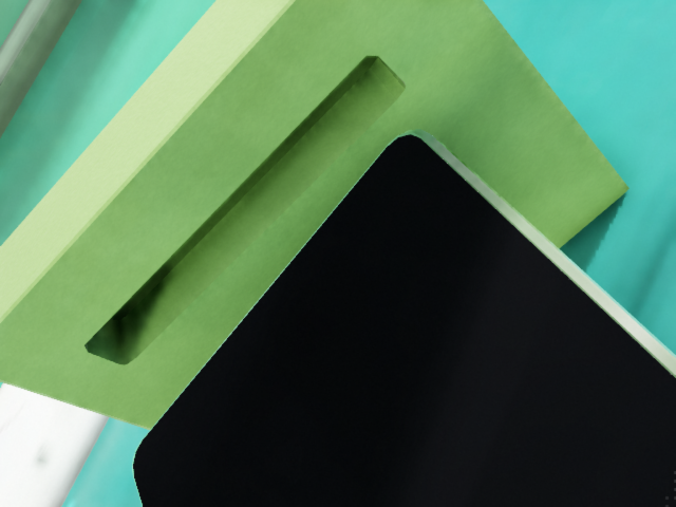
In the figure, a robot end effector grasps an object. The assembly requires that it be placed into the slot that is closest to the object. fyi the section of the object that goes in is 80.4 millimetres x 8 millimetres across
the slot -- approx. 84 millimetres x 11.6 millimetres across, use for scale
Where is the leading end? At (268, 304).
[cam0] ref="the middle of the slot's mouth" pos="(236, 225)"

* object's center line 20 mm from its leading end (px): (316, 386)
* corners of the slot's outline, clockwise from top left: (371, 49), (409, 87), (126, 367), (80, 349)
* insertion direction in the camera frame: [-0.32, -0.62, 0.71]
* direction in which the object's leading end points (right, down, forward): [-0.44, -0.59, 0.68]
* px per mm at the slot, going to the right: 5.1
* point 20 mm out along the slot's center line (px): (261, 292)
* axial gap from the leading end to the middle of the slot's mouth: 22.8 mm
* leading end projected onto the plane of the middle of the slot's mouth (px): (239, 226)

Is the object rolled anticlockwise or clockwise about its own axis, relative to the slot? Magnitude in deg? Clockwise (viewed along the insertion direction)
anticlockwise, 4°

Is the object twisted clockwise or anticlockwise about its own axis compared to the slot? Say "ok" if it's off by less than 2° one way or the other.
anticlockwise

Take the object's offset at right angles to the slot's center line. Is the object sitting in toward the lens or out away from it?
out

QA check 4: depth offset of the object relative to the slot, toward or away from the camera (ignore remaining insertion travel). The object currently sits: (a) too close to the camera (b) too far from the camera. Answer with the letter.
b
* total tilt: 7°
